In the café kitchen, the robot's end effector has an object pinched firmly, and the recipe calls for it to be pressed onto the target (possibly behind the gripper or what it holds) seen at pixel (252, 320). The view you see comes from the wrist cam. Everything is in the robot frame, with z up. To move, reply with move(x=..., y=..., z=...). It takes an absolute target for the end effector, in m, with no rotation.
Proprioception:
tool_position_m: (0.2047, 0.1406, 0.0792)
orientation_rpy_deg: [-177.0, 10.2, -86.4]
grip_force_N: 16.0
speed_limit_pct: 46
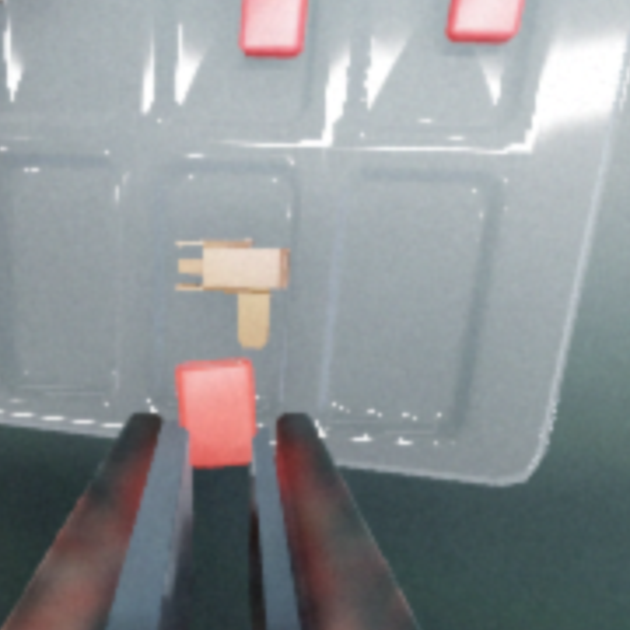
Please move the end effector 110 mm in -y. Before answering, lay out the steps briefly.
Now at (0.2047, 0.1406, 0.0792)
Move by (0.0000, -0.1100, 0.0000)
x: 0.2047 + 0.0000 = 0.2047
y: 0.1406 - 0.1100 = 0.0306
z: 0.0792 + 0.0000 = 0.0792
So: move(x=0.2047, y=0.0306, z=0.0792)
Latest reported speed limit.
46%
